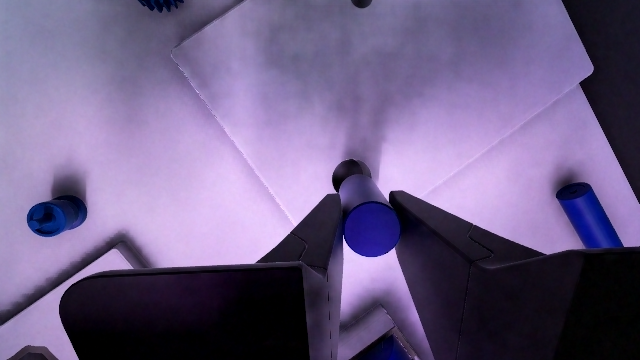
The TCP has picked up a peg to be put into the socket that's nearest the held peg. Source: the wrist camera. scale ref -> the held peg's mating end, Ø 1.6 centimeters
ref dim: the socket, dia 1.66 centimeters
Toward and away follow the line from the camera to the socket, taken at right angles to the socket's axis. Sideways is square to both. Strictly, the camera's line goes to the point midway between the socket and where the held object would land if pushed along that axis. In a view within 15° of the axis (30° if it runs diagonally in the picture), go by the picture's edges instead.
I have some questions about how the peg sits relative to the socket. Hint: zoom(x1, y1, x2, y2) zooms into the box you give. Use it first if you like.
zoom(320, 120, 450, 250)
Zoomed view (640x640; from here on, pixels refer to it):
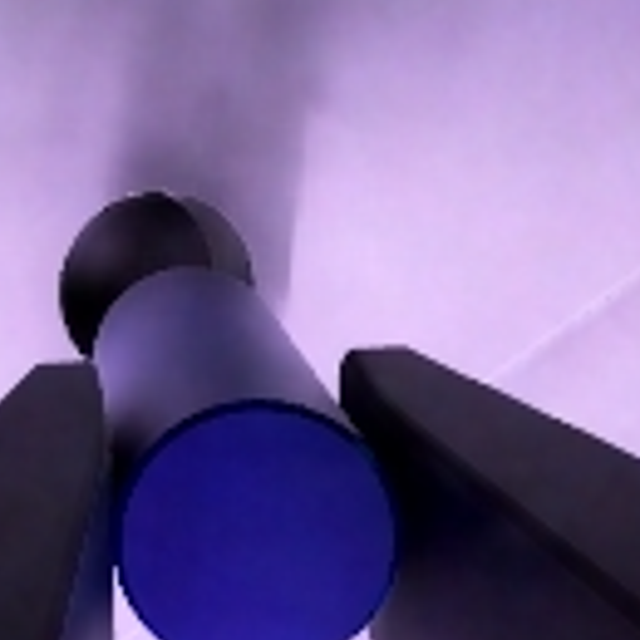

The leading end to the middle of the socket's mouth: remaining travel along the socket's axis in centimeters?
Unclear from nearly end-on: roughly 0.00 to 1.00 cm. A side view would help.
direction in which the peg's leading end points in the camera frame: [0.03, -0.16, 0.99]

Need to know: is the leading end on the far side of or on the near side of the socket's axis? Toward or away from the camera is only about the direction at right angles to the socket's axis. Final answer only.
far side

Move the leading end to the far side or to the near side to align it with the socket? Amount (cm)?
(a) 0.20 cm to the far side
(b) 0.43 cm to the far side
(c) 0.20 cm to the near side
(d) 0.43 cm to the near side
d
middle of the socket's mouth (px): (157, 290)

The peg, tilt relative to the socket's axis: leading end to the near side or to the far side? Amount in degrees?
far side, 7 deg

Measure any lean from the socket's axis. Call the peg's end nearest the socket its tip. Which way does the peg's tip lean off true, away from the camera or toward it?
Away
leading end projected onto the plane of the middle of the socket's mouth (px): (178, 353)
